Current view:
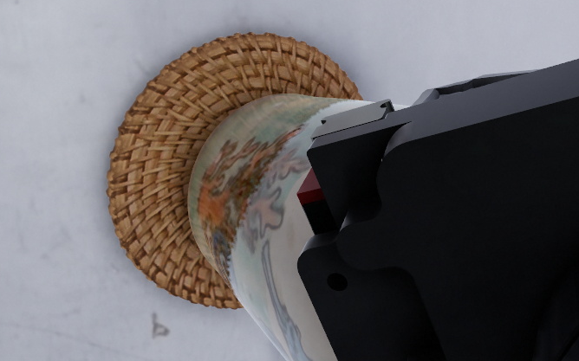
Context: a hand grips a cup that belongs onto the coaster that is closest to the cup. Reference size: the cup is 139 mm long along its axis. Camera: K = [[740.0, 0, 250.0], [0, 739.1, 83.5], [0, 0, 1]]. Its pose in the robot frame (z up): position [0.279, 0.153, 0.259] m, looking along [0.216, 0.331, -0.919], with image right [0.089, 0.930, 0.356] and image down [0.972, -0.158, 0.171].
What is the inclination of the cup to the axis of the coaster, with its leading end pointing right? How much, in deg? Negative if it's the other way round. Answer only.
-2
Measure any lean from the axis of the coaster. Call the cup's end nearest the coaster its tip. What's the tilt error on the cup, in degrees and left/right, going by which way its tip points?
2° left
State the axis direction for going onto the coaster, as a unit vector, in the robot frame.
[0.00, 0.00, -1.00]
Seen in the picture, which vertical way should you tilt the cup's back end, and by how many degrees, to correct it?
Down, 4°
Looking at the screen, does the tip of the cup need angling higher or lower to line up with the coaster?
Higher
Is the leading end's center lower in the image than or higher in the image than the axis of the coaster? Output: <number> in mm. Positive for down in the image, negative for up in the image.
+4.9
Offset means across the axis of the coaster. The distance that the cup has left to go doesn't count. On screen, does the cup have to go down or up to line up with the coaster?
Up
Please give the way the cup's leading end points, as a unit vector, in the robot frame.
[0.06, -0.04, -1.00]
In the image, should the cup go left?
Yes
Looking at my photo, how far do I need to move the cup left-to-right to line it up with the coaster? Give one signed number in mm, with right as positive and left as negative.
-10.3 mm
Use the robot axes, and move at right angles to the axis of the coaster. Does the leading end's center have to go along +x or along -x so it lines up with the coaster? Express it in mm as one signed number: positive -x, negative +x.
+5.8
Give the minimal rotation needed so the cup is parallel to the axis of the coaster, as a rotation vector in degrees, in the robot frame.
[3, 4, 0]
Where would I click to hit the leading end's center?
(281, 191)
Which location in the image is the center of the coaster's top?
(253, 180)
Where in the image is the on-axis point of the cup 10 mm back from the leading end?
(292, 197)
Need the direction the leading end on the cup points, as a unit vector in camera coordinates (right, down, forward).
[-0.39, -0.10, 0.91]
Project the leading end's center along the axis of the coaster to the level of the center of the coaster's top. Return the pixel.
(278, 189)
